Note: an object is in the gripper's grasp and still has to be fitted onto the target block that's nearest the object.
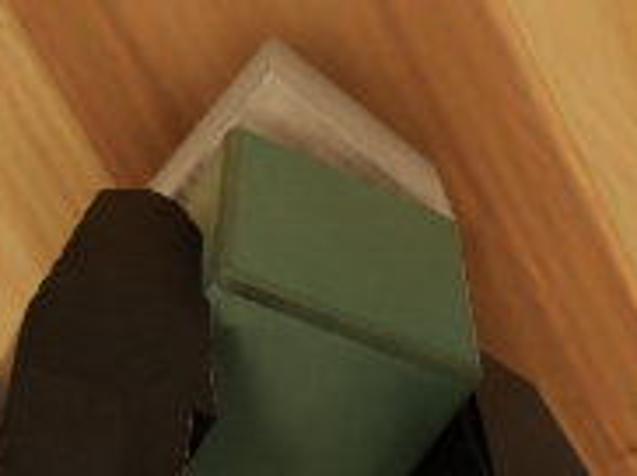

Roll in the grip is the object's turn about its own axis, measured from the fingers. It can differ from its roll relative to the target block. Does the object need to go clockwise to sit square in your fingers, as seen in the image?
Yes
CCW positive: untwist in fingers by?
-2°
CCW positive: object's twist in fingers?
+2°
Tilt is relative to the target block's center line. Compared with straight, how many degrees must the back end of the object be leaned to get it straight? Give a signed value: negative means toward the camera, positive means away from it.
-16°
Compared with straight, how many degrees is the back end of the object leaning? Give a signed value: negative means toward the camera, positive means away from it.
+16°
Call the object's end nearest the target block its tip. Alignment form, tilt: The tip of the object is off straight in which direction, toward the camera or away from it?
The tip is off straight by 16° toward the camera.
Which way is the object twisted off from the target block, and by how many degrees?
Counterclockwise, 13°
